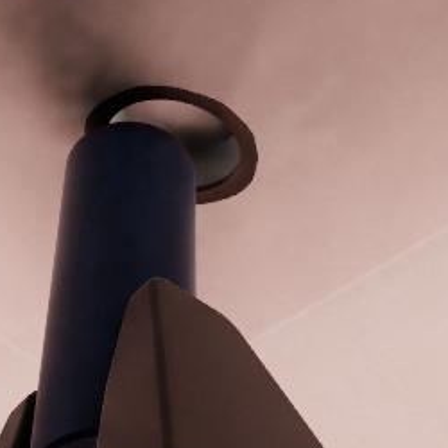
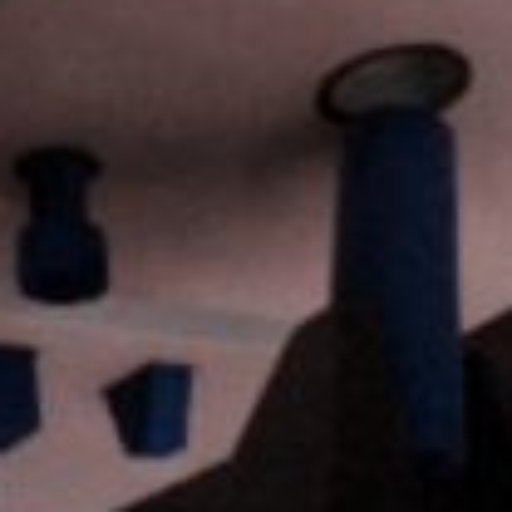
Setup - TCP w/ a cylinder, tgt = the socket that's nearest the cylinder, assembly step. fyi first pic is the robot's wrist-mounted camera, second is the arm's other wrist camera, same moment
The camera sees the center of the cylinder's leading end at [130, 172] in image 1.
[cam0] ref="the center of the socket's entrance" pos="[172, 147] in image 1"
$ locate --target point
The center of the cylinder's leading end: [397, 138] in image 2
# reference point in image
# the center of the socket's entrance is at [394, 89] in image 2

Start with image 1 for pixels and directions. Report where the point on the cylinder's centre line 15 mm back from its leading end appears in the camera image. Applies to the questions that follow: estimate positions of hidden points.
[125, 252]
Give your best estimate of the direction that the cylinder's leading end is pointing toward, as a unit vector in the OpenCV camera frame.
[0.06, -0.45, 0.89]
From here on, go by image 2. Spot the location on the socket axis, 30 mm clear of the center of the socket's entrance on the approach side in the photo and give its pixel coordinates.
[443, 290]
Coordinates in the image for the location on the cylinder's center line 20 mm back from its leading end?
[395, 262]
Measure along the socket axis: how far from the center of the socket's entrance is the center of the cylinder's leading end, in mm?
5.4 mm
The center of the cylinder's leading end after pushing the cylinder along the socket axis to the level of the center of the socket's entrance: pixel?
[389, 105]
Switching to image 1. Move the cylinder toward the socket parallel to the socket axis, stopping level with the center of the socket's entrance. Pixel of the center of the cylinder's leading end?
[138, 140]
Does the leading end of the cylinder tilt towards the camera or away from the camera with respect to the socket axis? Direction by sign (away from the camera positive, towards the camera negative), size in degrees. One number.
14
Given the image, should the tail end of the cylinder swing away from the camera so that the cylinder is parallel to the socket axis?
yes
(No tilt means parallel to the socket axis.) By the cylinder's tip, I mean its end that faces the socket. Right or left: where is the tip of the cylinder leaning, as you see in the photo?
left
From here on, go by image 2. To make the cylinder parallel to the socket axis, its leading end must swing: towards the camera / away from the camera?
towards
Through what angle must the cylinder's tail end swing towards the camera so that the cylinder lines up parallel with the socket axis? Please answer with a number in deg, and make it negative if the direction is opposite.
-11
